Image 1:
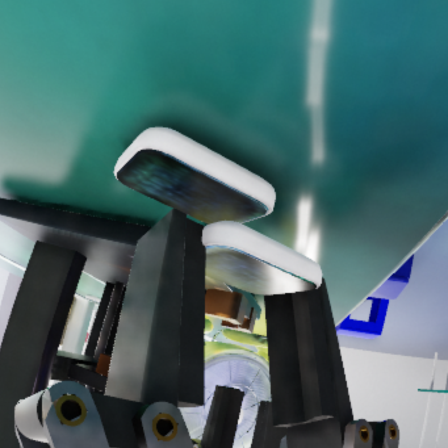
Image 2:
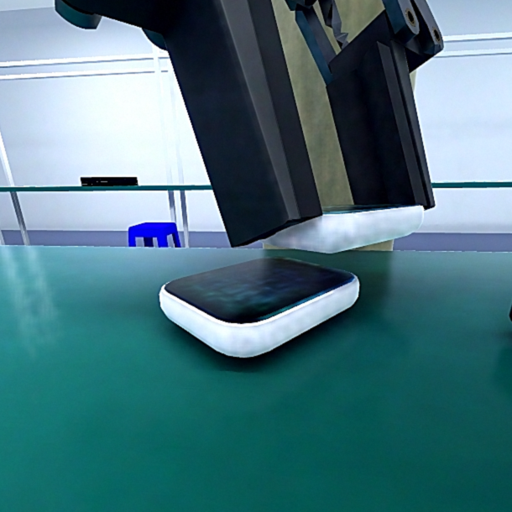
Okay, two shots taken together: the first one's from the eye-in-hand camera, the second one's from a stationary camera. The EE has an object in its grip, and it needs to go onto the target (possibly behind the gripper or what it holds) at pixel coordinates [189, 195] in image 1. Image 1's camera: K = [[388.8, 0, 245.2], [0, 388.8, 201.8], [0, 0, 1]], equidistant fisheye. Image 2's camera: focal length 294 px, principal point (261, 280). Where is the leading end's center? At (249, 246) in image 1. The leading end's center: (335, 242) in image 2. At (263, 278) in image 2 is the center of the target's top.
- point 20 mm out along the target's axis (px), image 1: (171, 253)
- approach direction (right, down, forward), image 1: [0.22, -0.89, 0.40]
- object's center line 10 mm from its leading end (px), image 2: (335, 209)
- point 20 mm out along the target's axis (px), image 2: (262, 201)
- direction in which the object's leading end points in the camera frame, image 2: [0.05, 0.96, 0.27]
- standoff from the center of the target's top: 0.0062 m
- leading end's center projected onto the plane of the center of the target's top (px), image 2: (333, 261)
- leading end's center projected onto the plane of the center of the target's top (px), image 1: (253, 230)
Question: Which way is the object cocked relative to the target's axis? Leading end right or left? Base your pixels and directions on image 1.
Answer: left
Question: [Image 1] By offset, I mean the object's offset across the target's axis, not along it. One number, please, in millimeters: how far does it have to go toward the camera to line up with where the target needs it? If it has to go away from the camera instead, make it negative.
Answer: +15.8 mm
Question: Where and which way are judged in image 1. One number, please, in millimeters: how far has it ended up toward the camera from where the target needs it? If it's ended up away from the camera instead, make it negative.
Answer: -15.8 mm
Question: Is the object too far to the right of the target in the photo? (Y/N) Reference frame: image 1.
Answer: Y
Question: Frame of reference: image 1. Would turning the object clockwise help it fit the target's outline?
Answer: No.
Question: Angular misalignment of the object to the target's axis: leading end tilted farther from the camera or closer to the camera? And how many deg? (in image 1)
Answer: farther, 3°
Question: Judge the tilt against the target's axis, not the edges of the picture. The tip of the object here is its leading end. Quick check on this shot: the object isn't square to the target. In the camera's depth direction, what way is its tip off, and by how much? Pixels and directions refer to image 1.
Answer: Away from the camera, 3°
